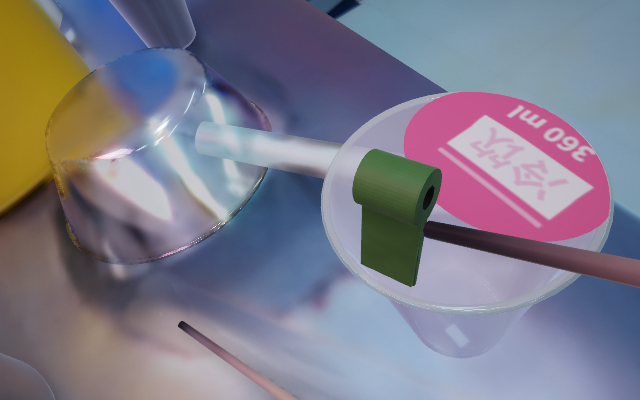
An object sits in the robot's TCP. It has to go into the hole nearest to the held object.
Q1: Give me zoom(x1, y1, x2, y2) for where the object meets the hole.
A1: zoom(330, 140, 520, 330)
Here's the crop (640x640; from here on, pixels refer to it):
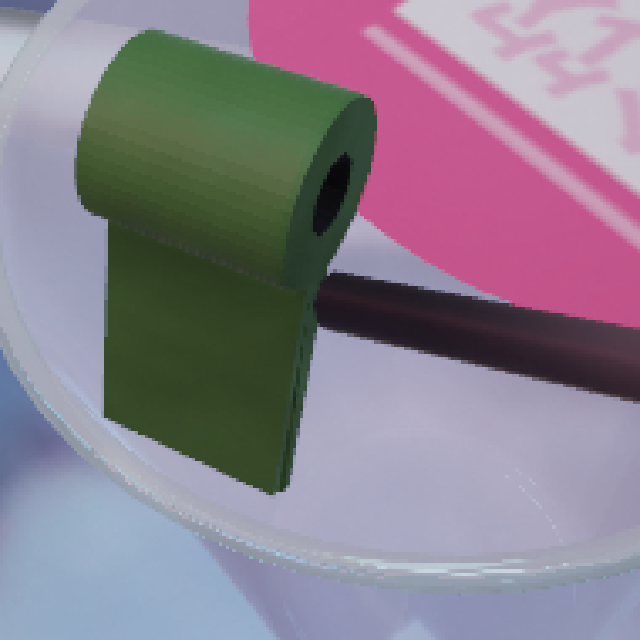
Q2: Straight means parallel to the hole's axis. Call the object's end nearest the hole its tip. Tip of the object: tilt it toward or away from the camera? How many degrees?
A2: Toward, 17°
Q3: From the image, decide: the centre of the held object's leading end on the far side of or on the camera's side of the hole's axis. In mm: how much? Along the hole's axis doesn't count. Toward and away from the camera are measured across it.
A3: camera's side, 5 mm
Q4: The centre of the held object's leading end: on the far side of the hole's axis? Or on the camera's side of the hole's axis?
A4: camera's side
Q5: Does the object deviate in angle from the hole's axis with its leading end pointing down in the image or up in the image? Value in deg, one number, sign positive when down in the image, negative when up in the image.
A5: 9
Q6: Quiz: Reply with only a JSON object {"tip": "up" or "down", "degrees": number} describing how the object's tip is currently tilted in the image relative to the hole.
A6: {"tip": "down", "degrees": 9}
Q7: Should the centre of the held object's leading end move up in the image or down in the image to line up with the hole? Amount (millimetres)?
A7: up, 8 mm
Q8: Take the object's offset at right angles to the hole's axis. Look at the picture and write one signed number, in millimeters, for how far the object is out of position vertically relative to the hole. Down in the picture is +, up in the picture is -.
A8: +8 mm
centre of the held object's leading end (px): (330, 300)
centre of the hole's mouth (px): (332, 195)
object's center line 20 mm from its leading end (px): (582, 354)
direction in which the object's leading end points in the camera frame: [-0.68, -0.13, 0.72]
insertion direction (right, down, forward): [-0.80, -0.33, 0.50]
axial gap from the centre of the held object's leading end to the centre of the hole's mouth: 4 mm
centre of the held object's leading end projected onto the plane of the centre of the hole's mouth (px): (281, 281)
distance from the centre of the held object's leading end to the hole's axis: 9 mm
